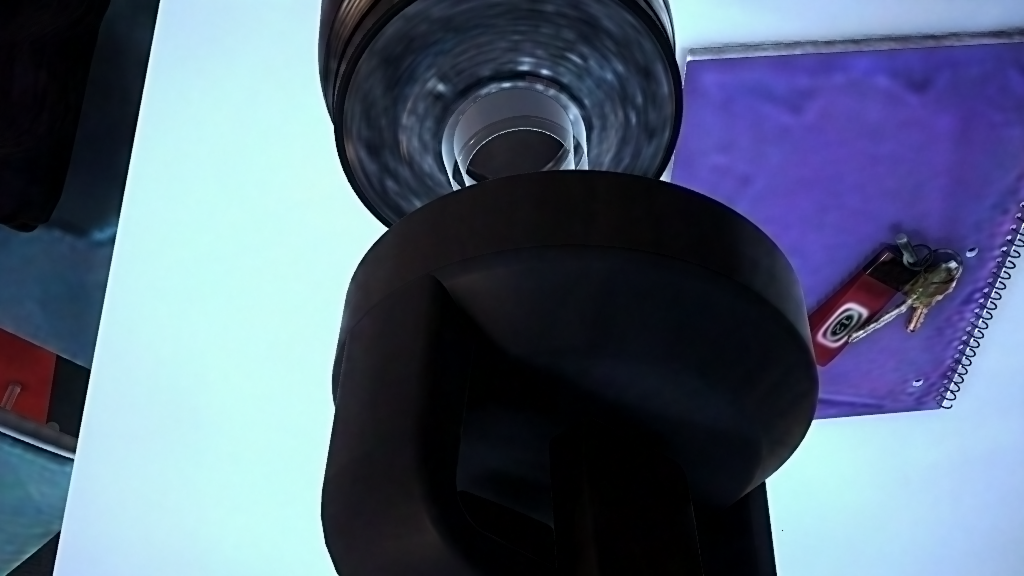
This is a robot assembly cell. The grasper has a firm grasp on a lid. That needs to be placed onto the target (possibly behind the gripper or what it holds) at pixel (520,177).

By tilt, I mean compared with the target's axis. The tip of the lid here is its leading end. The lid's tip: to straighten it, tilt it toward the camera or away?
Away, by 5.6°.

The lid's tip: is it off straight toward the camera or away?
Toward, by 5.6°.

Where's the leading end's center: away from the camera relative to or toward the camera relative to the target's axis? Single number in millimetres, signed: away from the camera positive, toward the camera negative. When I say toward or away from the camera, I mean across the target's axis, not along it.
-1.2

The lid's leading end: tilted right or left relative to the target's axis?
right

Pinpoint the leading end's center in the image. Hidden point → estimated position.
(571, 338)

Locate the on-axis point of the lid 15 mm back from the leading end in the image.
(571, 413)

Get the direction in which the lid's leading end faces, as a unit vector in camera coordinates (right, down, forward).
[0.04, -0.75, 0.66]

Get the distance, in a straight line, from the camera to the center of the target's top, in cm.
20.1 cm

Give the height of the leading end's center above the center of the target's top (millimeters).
49.2 mm

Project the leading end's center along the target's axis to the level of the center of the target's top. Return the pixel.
(534, 170)
